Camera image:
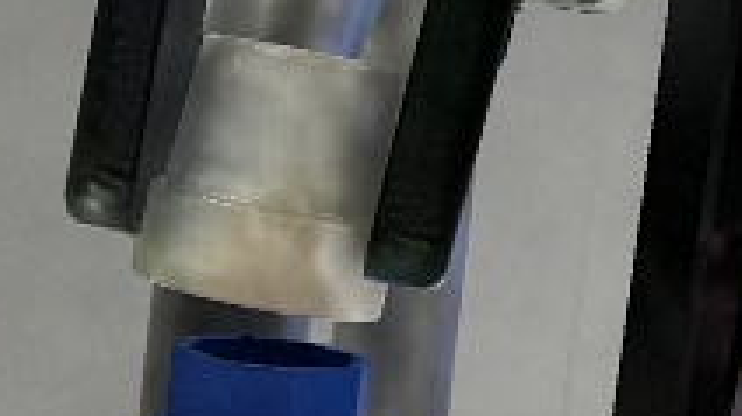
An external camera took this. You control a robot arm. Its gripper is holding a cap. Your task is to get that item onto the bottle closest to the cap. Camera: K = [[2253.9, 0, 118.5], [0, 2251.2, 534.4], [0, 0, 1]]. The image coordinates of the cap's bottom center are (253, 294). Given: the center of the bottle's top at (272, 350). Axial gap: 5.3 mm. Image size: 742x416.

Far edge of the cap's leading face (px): (255, 279)
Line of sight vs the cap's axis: 83°
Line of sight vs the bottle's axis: 81°
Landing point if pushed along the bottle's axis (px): (248, 348)

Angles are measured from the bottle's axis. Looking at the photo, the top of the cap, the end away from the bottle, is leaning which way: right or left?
right

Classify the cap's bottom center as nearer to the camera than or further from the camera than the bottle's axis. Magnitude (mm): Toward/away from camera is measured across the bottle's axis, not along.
Can't tell exactly from this view: probably between 3 mm nearer and 7 mm further. I'd look again from closer, or from another side.
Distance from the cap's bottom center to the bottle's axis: 2 mm
